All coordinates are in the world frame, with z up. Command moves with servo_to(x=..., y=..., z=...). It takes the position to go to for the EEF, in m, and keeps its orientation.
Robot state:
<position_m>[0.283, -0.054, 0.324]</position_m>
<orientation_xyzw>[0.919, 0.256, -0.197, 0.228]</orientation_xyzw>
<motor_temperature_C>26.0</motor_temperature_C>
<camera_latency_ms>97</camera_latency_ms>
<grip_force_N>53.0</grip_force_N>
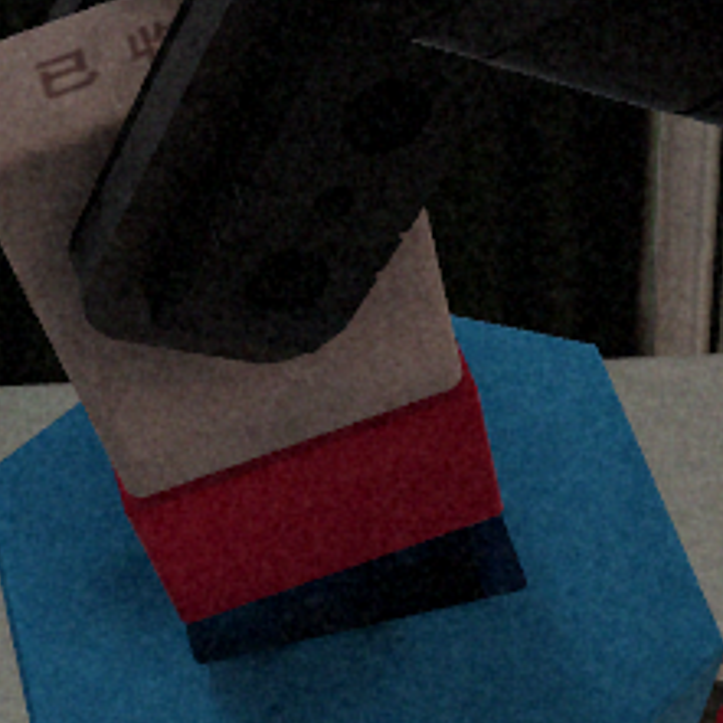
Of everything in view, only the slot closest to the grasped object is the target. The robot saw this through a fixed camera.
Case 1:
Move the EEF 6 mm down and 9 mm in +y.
servo_to(x=0.283, y=-0.045, z=0.318)
